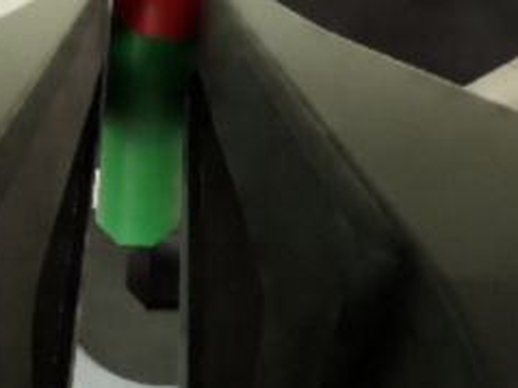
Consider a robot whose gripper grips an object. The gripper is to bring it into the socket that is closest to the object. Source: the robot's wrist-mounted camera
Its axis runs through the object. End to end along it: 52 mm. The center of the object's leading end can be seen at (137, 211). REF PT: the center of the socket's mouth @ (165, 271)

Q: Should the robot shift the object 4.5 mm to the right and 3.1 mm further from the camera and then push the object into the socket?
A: Not yet. Tilt the object's rear end 5° to the left, pivoting on its leading end. Then make that move, and guide it straight in.
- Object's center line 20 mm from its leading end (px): (149, 112)
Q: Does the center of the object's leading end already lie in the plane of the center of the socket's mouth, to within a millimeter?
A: No
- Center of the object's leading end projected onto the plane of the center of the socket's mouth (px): (137, 289)
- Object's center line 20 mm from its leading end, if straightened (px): (137, 115)
